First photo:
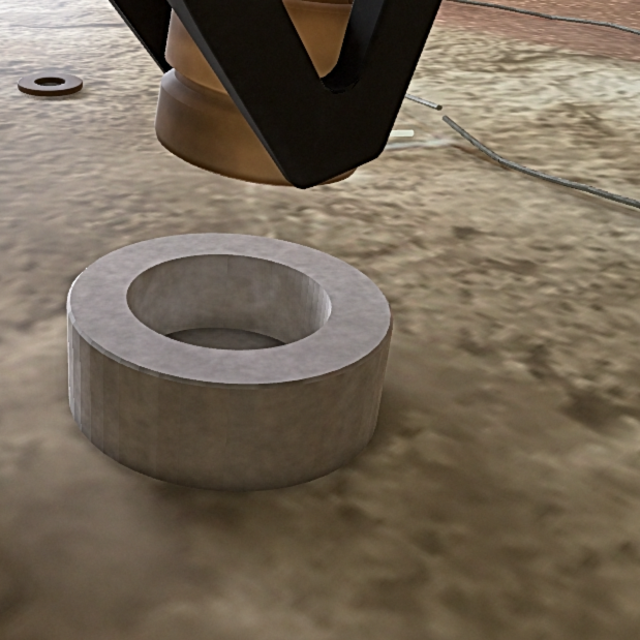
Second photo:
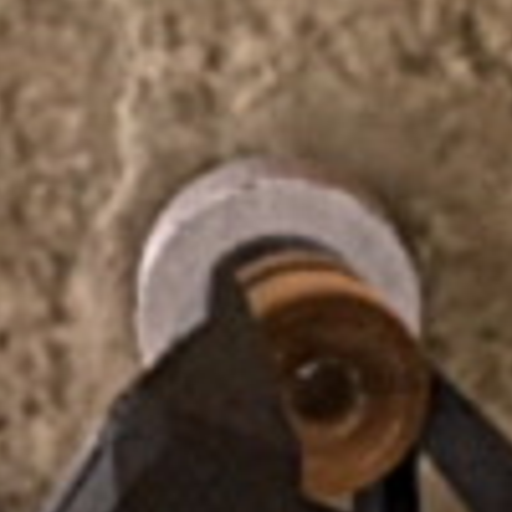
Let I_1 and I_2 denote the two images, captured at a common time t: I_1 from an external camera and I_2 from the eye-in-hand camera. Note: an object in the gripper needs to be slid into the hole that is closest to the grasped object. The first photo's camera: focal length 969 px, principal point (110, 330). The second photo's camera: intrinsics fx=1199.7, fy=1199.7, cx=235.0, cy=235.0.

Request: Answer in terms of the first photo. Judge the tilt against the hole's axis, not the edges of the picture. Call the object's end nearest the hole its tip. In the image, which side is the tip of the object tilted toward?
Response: Left
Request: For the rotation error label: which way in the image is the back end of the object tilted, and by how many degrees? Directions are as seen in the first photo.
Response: Right, 7°
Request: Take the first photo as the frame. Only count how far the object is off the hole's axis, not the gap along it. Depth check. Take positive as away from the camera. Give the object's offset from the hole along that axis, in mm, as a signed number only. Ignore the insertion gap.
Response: +4.6
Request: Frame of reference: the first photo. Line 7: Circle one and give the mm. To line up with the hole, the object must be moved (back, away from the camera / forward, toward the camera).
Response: Forward, toward the camera, 4.6 mm
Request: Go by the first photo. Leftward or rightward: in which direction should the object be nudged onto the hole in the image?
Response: Leftward
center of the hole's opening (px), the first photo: (227, 297)
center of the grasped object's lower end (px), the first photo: (254, 149)
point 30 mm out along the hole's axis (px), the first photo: (239, 127)
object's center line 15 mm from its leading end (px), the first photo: (274, 57)
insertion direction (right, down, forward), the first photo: [0.00, 0.87, 0.50]
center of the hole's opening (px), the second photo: (280, 319)
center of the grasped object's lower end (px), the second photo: (291, 344)
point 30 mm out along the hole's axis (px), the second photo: (294, 385)
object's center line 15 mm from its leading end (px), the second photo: (308, 374)
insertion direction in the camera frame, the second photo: [-0.04, -0.30, 0.95]
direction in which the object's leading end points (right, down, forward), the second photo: [-0.14, -0.23, 0.96]
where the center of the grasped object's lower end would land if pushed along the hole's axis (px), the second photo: (279, 293)
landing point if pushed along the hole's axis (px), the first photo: (244, 286)
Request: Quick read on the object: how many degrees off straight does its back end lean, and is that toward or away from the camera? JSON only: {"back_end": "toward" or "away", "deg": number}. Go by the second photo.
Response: {"back_end": "toward", "deg": 3}
